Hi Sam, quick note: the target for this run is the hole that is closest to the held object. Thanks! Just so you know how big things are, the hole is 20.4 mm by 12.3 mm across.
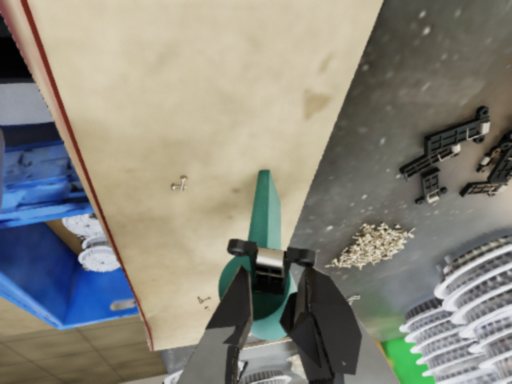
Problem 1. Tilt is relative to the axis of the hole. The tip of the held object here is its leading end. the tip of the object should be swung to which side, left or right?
right
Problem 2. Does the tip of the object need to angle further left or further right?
Further right
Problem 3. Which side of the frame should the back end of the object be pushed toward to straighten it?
Left
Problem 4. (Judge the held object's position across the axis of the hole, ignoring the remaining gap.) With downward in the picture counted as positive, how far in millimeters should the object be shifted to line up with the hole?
-6.5 mm
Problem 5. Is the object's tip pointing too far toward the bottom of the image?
No
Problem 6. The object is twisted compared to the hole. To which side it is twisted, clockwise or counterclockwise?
Clockwise
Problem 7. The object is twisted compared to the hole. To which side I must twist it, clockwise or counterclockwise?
Counterclockwise
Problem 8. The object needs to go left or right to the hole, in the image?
Left
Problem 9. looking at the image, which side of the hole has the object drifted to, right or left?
right
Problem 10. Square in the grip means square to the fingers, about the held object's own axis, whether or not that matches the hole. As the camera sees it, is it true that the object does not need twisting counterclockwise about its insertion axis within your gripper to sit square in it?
No
